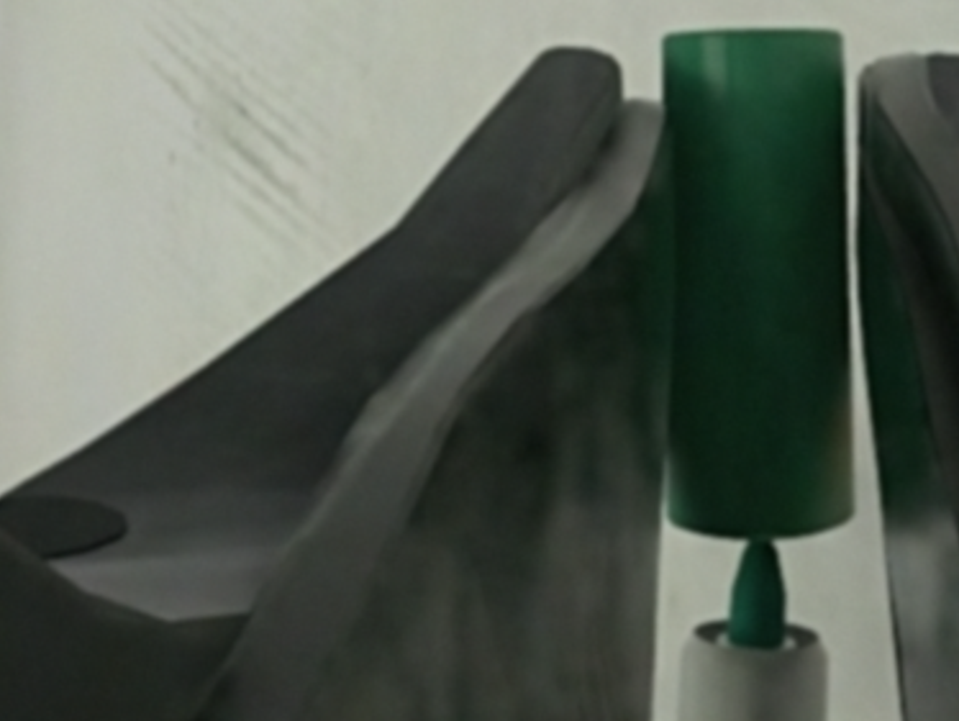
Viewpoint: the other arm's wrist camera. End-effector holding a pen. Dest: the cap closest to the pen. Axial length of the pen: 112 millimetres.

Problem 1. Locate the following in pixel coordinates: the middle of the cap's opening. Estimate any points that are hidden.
(761,523)

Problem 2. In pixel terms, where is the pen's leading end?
(761,533)

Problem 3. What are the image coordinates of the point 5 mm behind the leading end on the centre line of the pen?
(757,616)

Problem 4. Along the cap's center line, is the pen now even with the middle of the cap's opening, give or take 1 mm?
yes

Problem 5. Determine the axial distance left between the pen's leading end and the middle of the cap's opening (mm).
1

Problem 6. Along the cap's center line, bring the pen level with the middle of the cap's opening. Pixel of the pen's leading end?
(761,522)

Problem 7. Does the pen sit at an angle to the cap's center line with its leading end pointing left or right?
right

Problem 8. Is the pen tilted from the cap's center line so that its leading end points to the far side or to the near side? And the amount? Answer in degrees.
1.2° to the near side
